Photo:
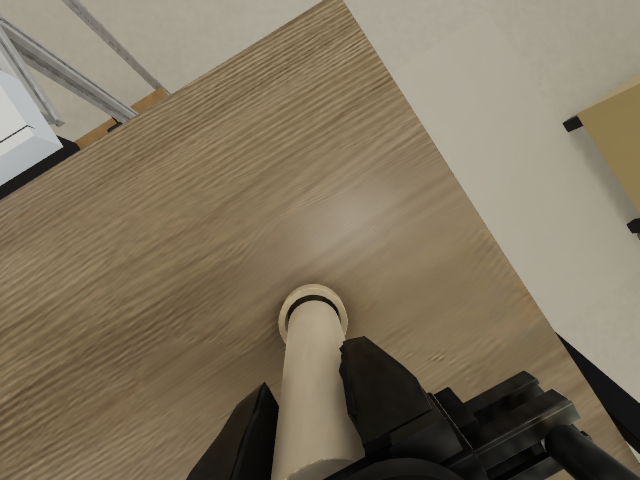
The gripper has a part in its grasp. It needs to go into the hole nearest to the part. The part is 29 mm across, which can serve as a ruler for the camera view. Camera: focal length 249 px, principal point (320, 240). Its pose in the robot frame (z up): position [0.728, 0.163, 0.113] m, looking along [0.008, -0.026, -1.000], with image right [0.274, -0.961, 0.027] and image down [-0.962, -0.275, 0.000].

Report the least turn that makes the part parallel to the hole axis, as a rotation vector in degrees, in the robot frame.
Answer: [-4, 6, 0]
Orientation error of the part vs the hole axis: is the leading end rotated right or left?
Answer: Left
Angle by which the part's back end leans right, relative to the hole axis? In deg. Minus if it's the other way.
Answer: 2
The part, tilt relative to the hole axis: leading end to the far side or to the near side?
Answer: Near side
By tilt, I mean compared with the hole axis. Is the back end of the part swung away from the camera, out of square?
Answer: Yes
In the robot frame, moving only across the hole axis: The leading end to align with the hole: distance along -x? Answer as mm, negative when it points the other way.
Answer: 0
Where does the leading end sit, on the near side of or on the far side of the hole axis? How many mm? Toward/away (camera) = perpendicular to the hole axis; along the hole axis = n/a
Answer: 0 mm
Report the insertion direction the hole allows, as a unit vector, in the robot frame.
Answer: [0.00, 0.00, -1.00]
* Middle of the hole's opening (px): (313, 322)
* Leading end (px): (314, 324)
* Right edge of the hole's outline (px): (341, 322)
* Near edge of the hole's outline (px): (312, 294)
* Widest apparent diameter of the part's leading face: 51 px
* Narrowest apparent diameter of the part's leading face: 47 px
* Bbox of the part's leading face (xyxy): [288, 300, 339, 348]
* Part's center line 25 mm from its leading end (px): (316, 348)
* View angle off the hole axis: 18°
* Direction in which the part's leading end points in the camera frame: [-0.07, -0.13, 0.99]
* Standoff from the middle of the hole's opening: 3 mm
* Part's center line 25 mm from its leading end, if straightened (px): (314, 342)
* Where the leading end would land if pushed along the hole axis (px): (313, 322)
